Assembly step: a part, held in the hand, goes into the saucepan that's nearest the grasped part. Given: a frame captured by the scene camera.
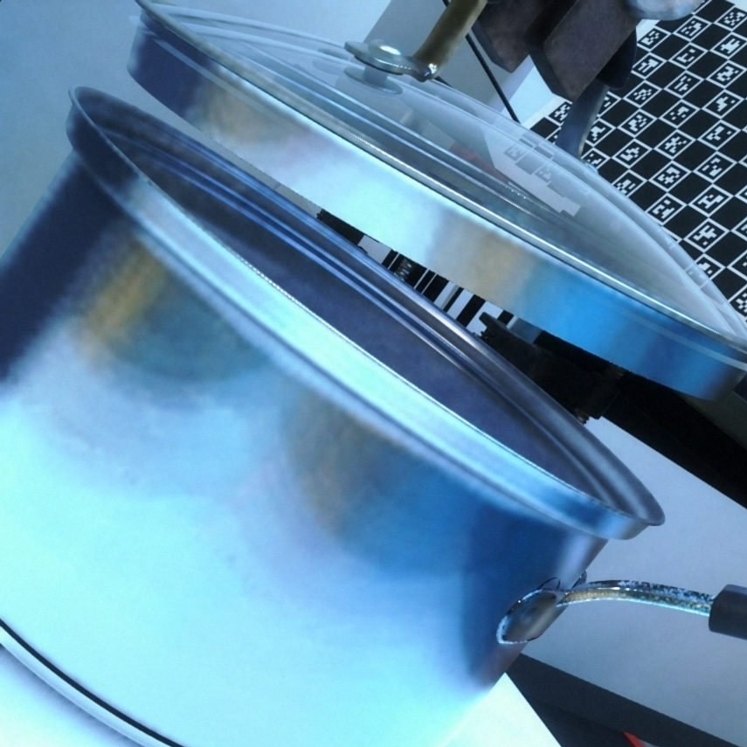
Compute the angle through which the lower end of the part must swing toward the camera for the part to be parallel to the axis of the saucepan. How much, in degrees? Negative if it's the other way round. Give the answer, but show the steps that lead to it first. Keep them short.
If it were straight, the part would be seen about 88° from end-on
It's seen about 85° from end-on
Its upper end leans 88 - 85 = 3° toward the camera, so its lower end points away from the camera
So: +3
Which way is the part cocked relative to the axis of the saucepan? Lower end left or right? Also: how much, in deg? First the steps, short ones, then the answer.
Lower end at [435, 231]
30 mm back along its center line: [496, 117]
If it were straight, that would be at [510, 126]
The difference has a component of 16.5 px left
At about 4.3 px/mm, that's 16.5 / 4.3 = 3.8 mm
Its upper end leans asin(3.8 / 30) = 7° that way, so its lower end points right
So: 7° right
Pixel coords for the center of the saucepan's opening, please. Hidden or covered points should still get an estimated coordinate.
[382, 303]
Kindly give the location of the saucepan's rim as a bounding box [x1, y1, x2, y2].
[77, 92, 659, 518]
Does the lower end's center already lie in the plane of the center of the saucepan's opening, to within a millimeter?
no
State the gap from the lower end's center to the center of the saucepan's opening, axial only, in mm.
22.6
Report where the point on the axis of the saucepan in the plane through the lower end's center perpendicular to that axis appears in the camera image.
[435, 229]
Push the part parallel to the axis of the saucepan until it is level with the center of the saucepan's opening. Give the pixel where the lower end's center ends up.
[380, 308]
